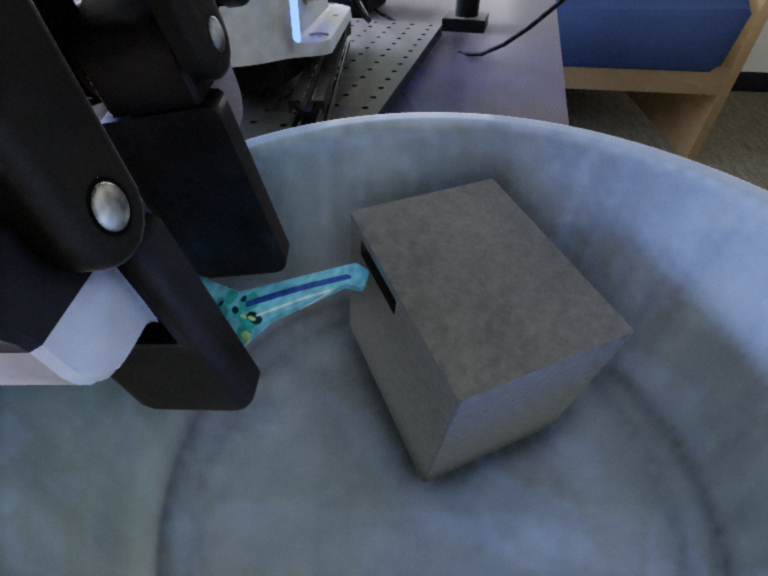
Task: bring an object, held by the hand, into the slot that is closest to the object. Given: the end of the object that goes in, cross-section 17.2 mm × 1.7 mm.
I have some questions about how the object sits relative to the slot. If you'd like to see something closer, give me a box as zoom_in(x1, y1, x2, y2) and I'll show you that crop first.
zoom_in(170, 130, 440, 400)
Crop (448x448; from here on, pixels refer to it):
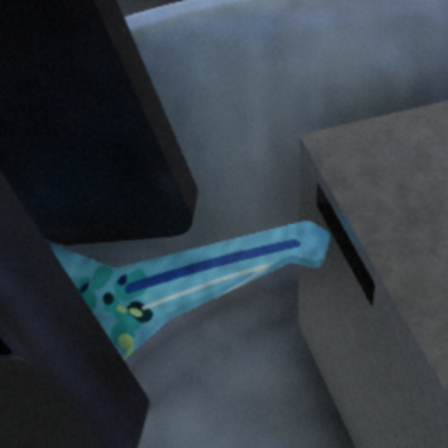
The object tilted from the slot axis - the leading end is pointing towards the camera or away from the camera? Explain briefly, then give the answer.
If it were straight, the object would be seen about 74° from end-on
It's seen about 67° from end-on
Its back end leans 74 - 67 = 7° towards the camera, so its leading end points away from the camera
Answer: away
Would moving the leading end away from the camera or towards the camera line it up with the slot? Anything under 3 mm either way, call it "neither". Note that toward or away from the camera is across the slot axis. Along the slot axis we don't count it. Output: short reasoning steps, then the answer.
Leading end at (328, 234), slot at (343, 241)
Gap along the axis ≈ 1.4 mm
Pushed straight in, it lands at (337, 231)
Its miss has a component of 3.4 px away from the camera
Scale that way ≈ 2.06 px/mm
Offset = 3.4 / 2.06 = 1.7 mm
Answer: neither
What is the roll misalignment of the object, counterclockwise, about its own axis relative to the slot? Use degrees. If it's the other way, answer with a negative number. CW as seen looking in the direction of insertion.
-1
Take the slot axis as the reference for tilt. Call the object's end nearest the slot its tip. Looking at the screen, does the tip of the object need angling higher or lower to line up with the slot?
Lower
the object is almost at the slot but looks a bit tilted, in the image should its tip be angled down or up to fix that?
its tip should be angled down.
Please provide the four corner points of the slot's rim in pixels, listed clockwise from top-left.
(317, 180), (375, 284), (372, 307), (316, 205)
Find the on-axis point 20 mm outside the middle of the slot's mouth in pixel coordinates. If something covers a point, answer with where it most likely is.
(205, 281)
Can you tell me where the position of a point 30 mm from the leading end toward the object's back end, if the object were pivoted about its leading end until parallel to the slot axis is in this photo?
(114, 293)
